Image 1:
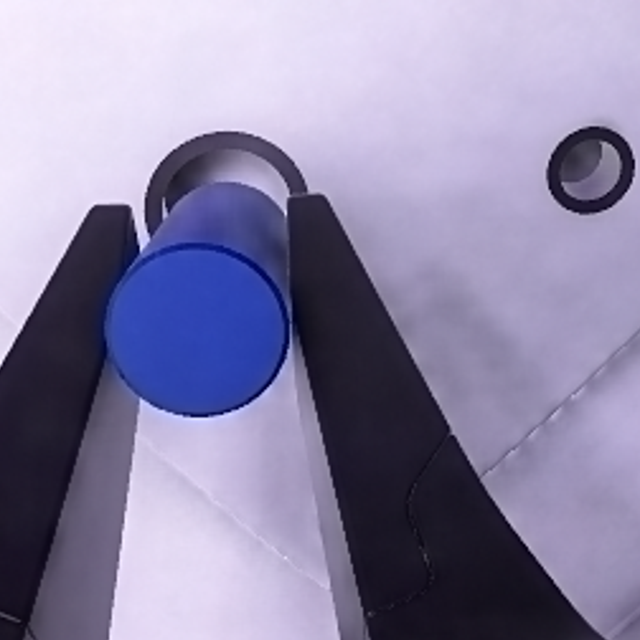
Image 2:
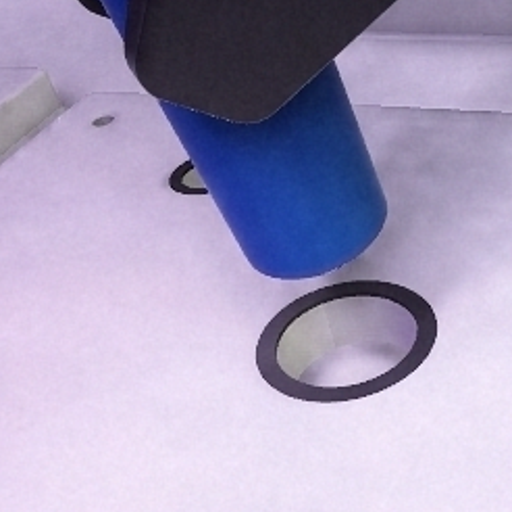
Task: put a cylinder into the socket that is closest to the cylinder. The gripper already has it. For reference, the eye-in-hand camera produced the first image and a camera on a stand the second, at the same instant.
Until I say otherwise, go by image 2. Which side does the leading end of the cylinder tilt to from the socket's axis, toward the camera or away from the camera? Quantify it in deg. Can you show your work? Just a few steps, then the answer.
If it were straight, the cylinder would be seen about 58° from end-on
It's seen about 53° from end-on
Its rear end leans 58 - 53 = 5° toward the camera, so its leading end points away from the camera
Final answer: 5° away
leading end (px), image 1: (227, 245)
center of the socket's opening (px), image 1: (227, 210)
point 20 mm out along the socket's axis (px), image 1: (229, 257)
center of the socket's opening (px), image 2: (346, 337)
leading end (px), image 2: (316, 227)
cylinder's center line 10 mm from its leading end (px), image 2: (280, 151)
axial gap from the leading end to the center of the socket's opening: 15.5 mm
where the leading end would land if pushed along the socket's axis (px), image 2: (346, 338)
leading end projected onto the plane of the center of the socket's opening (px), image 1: (225, 210)

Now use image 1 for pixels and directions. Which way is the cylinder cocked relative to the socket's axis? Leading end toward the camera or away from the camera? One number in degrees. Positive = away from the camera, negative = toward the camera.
9

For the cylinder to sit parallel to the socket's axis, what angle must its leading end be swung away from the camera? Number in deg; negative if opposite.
-9
